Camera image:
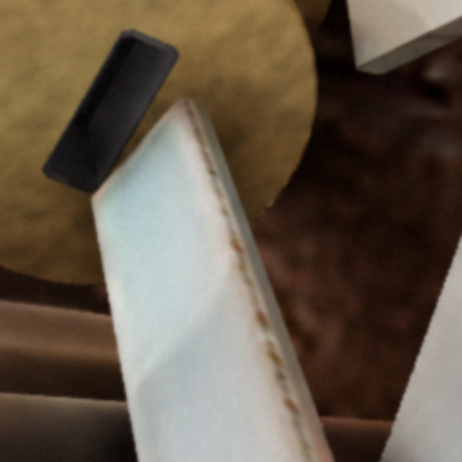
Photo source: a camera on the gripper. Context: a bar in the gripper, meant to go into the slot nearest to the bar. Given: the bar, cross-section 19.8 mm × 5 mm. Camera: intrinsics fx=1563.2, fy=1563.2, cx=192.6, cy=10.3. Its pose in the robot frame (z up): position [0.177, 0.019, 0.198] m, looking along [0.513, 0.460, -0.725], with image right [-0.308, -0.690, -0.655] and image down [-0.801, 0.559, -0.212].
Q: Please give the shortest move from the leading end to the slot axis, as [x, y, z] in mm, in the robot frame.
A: [3.1, -0.4, 5.9]
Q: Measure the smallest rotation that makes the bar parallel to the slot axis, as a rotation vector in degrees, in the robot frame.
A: [0, -4, -3]
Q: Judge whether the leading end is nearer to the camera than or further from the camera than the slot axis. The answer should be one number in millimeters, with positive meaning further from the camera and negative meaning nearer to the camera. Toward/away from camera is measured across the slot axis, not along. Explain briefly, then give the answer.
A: Leading end at (149, 158), slot at (110, 113)
Gap along the axis ≈ 4.3 mm
Pushed straight in, it lands at (145, 141)
Its miss has a component of 35.6 px further from the camera
Scale that way ≈ 6.34 px/mm
Offset = 35.6 / 6.34 = 5.6 mm
=> 5.6
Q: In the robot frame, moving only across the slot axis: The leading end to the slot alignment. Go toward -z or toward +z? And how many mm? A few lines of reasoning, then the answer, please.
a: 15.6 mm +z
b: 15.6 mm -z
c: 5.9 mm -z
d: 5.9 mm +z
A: Move to the right ≈ -3.7 mm, along [-0.08, -0.77, -0.63]
Move further from the camera ≈ -5.6 mm, along [-0.51, 0.57, -0.64]
z: -3.7 × -0.63 + -5.6 × -0.64 = 5.9 mm
=> d
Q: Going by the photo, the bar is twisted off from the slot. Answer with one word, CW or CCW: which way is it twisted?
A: CW
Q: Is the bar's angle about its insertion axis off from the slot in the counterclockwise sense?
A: No.
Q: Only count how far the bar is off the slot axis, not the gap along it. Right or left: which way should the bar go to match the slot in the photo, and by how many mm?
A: Left, 3.7 mm
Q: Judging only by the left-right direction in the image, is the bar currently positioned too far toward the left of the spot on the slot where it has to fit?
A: No
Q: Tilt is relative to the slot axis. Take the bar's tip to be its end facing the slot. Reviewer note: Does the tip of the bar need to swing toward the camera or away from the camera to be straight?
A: The tip needs to swing 5° toward the camera.
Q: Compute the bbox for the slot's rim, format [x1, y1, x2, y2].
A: [44, 32, 177, 189]
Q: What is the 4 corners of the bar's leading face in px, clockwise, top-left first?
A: (183, 93), (211, 114), (116, 220), (87, 201)
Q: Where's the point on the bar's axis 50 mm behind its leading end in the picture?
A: (207, 377)
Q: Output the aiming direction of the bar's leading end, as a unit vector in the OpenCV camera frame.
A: [-0.15, -0.37, 0.92]
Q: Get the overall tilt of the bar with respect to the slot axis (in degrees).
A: 5°
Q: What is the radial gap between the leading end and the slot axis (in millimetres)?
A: 6.7 mm
